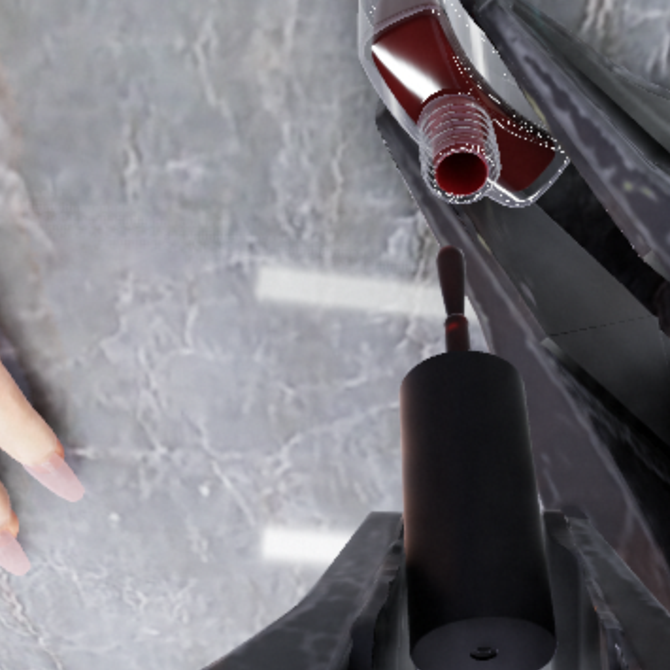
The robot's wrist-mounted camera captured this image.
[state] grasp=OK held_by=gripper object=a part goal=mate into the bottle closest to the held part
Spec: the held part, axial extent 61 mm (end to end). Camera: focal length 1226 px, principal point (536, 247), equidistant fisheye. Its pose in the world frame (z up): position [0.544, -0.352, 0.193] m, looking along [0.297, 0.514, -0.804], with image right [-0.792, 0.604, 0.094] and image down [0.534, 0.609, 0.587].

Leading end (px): (449, 253)
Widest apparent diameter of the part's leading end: 29 px
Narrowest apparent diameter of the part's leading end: 21 px
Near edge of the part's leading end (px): (448, 242)
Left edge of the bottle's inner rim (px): (436, 175)
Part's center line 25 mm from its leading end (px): (460, 392)
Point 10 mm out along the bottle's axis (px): (464, 212)
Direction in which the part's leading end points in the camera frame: [-0.10, -0.66, 0.74]
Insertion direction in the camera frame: [-0.09, -0.59, 0.80]
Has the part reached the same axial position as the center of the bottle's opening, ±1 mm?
No
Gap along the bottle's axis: 20 mm
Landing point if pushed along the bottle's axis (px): (444, 175)
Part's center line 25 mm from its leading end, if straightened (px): (457, 378)
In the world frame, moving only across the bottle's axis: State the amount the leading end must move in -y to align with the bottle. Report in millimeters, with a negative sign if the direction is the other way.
-1
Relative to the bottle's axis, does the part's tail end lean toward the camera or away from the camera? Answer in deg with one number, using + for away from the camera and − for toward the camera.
6
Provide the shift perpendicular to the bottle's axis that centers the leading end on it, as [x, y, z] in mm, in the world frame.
[-2.0, 1.4, 0.0]
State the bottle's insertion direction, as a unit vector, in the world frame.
[0.00, 0.00, -1.00]
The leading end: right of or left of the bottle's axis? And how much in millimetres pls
2 mm left
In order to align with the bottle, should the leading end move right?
Yes
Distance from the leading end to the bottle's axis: 2 mm
